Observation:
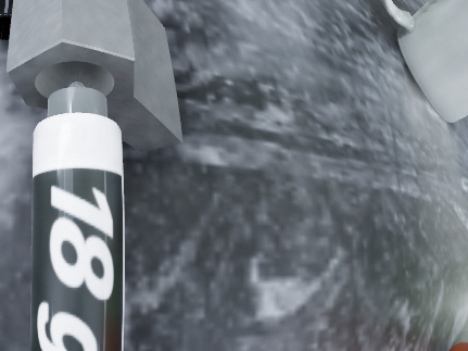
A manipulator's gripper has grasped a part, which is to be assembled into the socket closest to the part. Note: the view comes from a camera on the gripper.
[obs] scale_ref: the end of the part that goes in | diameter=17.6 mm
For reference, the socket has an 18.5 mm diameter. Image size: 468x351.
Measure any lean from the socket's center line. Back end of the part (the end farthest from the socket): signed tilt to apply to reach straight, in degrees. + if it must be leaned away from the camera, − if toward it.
-3°
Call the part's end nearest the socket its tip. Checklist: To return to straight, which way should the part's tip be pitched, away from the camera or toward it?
The tip should be pitched 3° away from the camera.
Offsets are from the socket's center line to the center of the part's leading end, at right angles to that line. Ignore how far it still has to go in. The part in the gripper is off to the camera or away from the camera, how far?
To the camera, 6.4 mm.
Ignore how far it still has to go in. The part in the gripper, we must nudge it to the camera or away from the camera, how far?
Away from the camera, 6.4 mm.
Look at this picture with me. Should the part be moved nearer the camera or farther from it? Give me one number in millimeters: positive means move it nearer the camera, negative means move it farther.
-6.4 mm
